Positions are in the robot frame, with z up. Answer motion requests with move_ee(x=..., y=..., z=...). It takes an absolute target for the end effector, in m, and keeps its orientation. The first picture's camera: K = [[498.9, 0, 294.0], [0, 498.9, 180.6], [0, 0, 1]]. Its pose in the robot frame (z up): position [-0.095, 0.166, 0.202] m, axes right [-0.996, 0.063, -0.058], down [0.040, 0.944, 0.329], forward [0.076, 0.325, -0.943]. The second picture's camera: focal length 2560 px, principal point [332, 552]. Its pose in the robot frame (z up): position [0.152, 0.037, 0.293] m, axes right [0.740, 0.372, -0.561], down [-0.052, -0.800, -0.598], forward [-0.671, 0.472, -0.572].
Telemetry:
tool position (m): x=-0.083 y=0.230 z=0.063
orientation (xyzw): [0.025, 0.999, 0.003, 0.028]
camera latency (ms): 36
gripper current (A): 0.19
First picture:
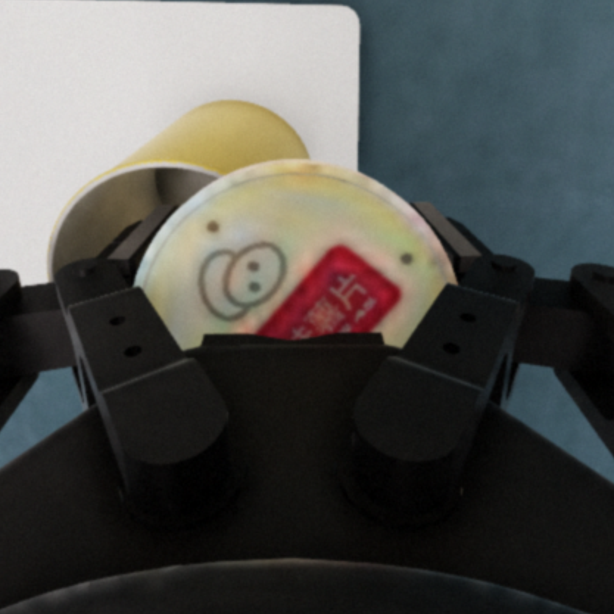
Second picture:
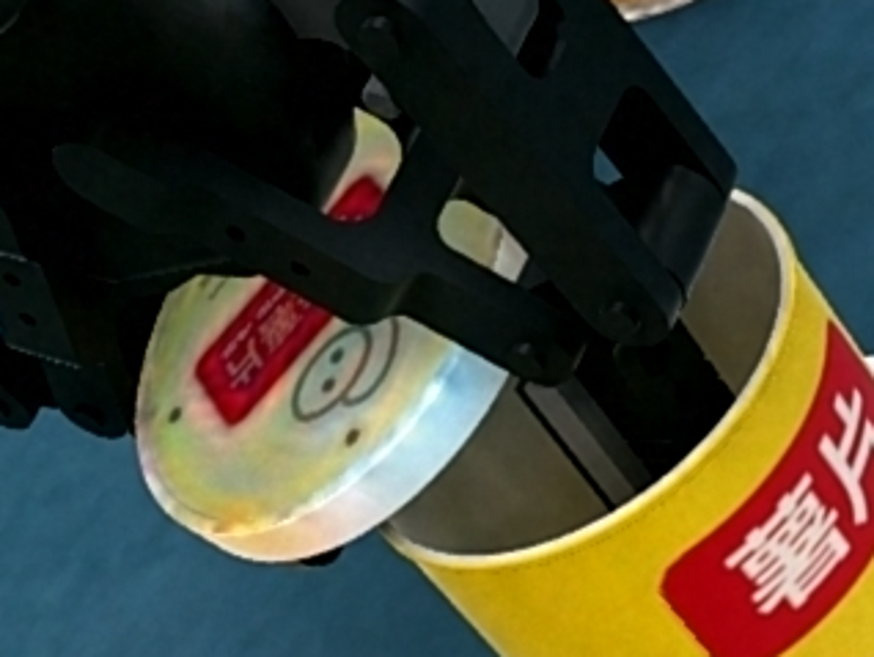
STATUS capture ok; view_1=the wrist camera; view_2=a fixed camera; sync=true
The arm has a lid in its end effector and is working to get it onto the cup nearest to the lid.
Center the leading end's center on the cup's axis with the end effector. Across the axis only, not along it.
move_ee(x=-0.052, y=0.229, z=0.063)
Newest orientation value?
[0.025, 0.999, 0.003, 0.028]
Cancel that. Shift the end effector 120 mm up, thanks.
move_ee(x=-0.083, y=0.230, z=0.183)
